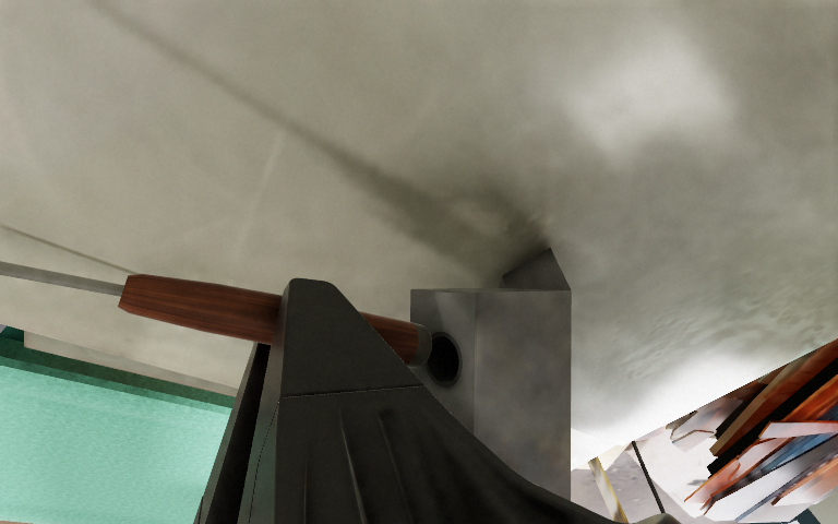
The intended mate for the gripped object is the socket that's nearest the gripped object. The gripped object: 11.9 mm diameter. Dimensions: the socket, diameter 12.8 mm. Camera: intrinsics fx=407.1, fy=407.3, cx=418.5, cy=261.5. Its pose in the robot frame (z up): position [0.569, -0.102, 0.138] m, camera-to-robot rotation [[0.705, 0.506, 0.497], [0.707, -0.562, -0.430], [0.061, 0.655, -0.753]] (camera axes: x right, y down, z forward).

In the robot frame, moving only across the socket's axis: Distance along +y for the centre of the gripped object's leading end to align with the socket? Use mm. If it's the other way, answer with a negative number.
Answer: 1.3

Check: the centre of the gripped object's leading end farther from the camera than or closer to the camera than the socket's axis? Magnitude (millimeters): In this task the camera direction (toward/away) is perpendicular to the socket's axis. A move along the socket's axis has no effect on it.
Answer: Farther, 3.0 mm

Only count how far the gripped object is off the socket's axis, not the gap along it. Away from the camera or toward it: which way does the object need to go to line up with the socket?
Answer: toward

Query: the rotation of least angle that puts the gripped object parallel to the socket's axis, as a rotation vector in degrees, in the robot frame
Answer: [-1, 13, 5]

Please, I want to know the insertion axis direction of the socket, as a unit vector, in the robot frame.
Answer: [0.88, 0.24, -0.42]

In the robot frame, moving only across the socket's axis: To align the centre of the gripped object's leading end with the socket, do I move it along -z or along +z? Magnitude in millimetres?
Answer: +z, 4.6 mm

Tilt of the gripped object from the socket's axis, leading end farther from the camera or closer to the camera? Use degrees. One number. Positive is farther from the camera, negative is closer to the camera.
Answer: -1

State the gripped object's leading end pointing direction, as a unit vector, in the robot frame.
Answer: [0.97, 0.17, -0.20]

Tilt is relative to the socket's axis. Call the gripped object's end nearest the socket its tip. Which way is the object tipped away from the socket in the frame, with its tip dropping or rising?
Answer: dropping

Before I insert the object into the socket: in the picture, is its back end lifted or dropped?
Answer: Lifted

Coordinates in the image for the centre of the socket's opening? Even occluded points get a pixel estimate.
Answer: (442, 359)

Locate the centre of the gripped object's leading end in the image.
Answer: (421, 346)

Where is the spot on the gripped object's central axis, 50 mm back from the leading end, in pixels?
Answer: (236, 312)

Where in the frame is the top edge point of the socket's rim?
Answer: (438, 336)

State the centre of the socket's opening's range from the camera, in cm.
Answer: 11.7 cm

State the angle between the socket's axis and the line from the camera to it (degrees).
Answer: 47°

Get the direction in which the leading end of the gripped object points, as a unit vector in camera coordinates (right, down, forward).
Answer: [0.78, 0.26, 0.56]

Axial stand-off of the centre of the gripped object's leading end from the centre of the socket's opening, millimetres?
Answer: 4.2 mm

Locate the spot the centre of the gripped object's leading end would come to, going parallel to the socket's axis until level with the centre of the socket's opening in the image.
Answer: (432, 345)

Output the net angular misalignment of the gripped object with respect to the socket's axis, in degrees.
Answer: 14°
